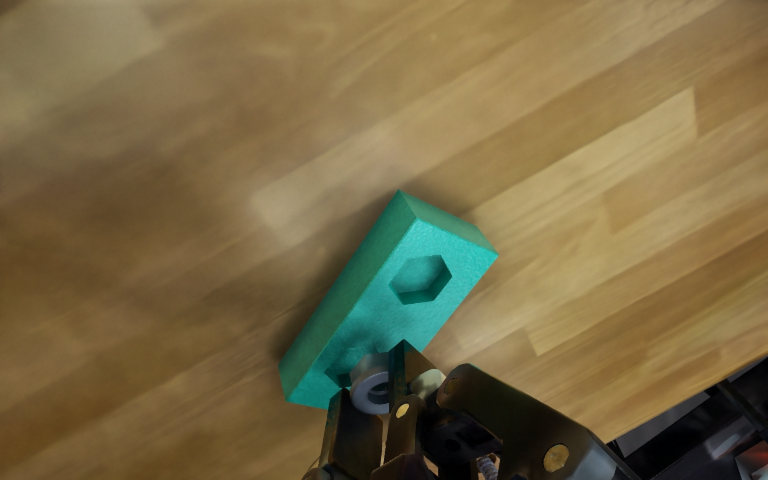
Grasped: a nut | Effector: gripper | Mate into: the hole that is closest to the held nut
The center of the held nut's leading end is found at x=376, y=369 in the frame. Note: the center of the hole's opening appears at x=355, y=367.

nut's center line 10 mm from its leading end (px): x=382, y=389
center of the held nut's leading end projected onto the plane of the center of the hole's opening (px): x=371, y=354
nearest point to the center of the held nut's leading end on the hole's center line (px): x=360, y=381
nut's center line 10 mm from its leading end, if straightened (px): x=384, y=389
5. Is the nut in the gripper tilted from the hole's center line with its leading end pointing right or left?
right
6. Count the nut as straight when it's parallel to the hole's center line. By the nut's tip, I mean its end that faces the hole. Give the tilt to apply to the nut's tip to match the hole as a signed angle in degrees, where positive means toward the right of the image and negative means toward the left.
-4°
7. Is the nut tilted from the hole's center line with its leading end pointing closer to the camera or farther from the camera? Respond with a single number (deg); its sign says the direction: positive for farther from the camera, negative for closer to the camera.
0
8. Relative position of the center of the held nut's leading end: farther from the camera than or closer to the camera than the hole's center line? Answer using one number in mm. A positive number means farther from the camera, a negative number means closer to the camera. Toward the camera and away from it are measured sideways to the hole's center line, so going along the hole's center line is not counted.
-3
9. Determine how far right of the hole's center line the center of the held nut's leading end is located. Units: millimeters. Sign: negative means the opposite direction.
7
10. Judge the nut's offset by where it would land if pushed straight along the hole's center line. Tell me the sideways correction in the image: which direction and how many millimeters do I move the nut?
Left, 7 mm
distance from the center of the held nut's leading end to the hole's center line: 8 mm
